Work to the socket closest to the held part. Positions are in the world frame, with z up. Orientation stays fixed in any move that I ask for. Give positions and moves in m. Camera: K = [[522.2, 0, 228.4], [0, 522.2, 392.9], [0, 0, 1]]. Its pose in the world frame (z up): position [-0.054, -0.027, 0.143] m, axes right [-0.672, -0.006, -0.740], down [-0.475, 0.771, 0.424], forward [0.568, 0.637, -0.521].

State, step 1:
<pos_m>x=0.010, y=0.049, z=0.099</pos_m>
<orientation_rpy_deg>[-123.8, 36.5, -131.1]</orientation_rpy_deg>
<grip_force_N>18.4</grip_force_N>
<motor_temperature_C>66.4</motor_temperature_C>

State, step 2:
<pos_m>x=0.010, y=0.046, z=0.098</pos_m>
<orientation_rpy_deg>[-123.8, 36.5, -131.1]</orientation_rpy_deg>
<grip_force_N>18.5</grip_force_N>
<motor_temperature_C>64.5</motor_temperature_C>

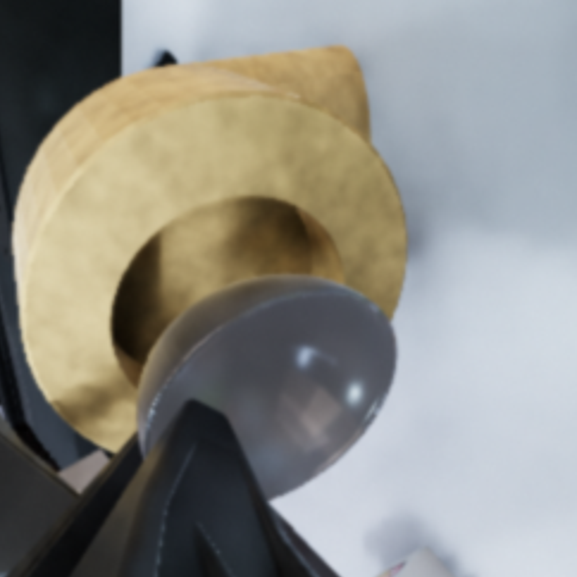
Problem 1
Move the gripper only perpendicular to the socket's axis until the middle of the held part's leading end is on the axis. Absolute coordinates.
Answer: x=0.009, y=0.042, z=0.095
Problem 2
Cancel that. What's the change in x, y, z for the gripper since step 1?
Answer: x=0.000, y=-0.003, z=-0.001
